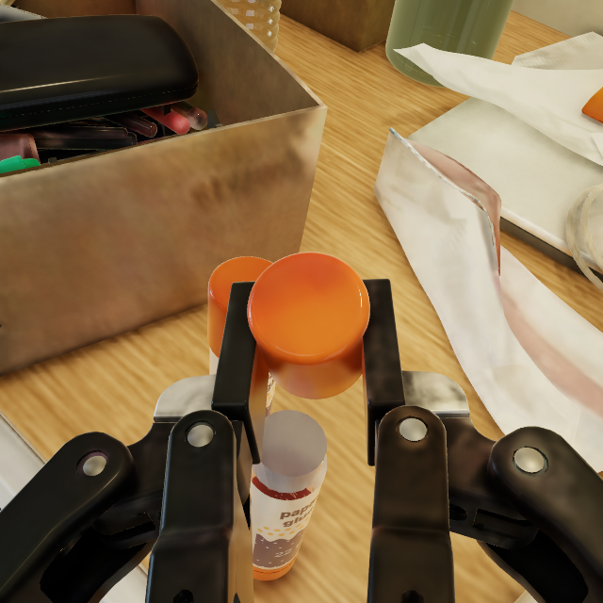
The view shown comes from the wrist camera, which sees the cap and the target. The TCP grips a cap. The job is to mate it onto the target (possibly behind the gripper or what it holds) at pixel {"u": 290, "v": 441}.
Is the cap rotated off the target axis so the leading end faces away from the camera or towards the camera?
away

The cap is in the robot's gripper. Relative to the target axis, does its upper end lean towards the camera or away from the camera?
towards

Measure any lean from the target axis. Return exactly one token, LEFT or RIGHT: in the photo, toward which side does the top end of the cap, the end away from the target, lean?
LEFT

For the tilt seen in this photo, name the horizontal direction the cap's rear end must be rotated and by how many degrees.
Right, 8°

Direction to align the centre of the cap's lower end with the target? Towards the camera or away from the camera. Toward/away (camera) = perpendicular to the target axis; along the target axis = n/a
towards

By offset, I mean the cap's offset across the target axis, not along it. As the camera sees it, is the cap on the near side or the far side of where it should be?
the far side
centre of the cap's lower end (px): (316,348)
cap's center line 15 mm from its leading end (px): (312,326)
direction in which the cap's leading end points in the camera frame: [0.08, 0.41, 0.91]
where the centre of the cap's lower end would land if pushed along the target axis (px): (299,421)
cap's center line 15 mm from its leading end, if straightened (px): (325,310)
